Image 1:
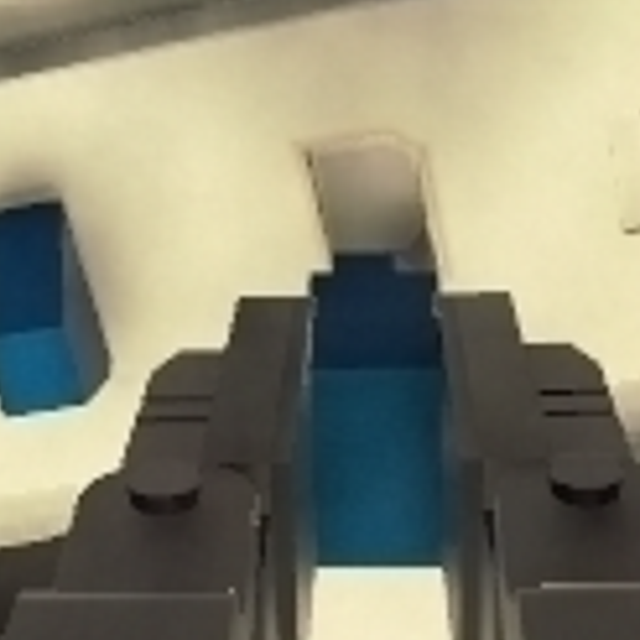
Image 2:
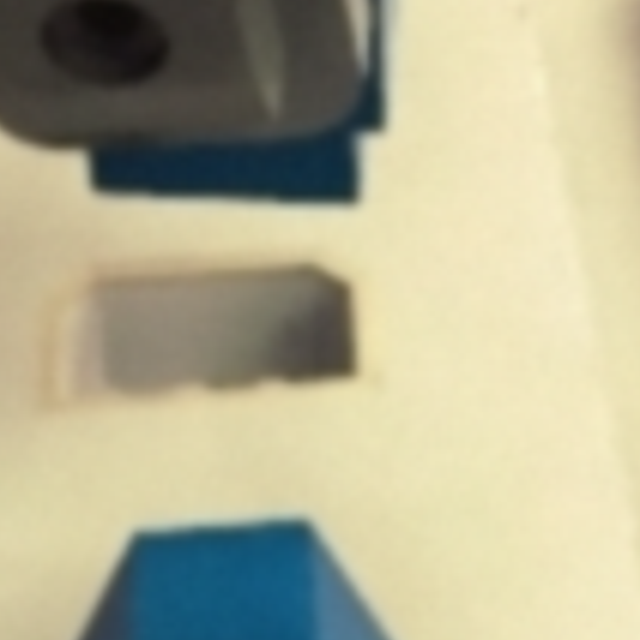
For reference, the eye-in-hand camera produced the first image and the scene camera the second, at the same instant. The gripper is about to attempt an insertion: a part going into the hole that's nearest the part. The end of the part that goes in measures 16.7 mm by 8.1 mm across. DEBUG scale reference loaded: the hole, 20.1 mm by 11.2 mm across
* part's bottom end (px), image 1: [375, 326]
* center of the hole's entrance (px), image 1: [375, 222]
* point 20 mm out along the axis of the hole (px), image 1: [393, 316]
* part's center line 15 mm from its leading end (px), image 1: [377, 407]
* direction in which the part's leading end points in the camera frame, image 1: [0.03, -0.42, 0.91]
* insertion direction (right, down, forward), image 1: [-0.04, -0.44, 0.90]
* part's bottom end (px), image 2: [232, 155]
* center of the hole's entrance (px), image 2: [205, 326]
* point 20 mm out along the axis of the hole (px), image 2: [193, 105]
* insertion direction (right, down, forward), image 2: [-0.02, 0.78, 0.63]
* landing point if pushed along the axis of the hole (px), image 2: [240, 345]
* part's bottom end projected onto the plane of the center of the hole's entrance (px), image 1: [361, 244]
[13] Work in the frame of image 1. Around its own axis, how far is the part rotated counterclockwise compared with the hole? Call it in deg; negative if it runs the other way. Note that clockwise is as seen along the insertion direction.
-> -10
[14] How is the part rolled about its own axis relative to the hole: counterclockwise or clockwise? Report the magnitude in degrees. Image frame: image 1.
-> 10 degrees clockwise
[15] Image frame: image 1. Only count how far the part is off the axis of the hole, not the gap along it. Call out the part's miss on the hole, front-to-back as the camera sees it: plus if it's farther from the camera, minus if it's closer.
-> +2.3 mm
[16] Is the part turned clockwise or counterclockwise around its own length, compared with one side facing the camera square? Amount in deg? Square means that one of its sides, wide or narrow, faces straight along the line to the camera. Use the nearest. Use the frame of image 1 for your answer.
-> 0 degrees
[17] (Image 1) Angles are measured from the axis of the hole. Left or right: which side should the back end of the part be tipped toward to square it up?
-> Right
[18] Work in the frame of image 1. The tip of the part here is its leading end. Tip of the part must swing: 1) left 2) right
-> 1
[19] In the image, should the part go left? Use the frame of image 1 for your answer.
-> No
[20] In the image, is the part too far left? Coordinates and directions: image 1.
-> Yes
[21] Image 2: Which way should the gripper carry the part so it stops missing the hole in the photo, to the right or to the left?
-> It should carry it to the left.
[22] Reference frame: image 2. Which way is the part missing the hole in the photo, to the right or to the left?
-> It's missing it to the right.
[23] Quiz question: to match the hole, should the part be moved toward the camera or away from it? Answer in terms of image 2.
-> Away from it
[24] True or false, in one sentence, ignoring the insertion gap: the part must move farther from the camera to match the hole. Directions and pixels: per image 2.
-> True, it must move farther from the camera.
